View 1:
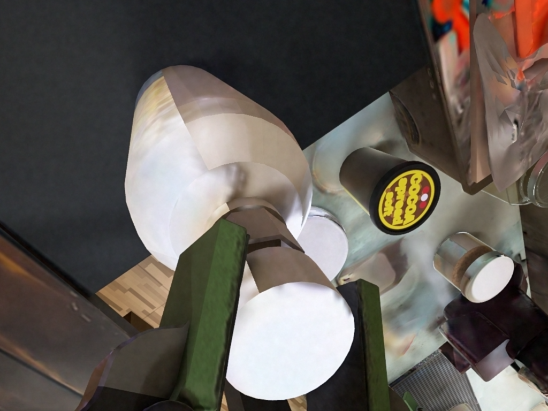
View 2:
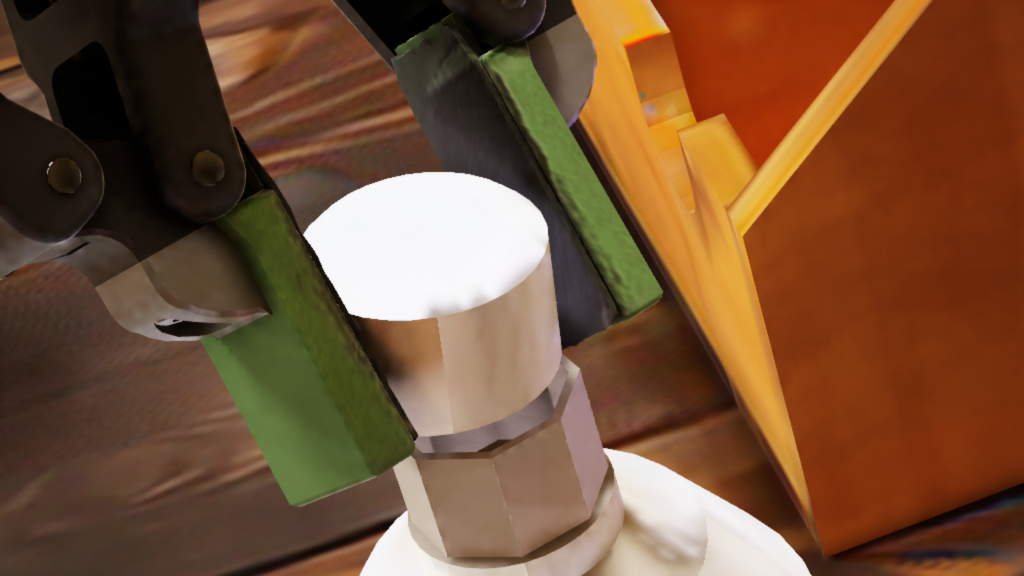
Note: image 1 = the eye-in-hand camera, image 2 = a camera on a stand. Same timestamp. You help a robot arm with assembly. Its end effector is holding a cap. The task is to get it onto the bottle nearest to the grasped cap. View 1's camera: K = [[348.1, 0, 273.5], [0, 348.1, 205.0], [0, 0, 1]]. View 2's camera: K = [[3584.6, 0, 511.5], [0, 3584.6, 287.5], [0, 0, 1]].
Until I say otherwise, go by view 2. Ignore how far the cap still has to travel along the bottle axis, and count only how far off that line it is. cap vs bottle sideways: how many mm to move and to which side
4 mm, right
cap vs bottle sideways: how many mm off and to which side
4 mm, left
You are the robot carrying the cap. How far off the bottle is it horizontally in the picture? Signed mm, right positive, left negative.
-4 mm
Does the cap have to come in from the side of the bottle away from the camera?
Yes
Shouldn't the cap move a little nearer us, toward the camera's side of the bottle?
Yes
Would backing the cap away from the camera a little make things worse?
Yes
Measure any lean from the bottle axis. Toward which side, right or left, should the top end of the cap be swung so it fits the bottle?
left
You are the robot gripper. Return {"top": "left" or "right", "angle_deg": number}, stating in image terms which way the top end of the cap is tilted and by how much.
{"top": "right", "angle_deg": 8}
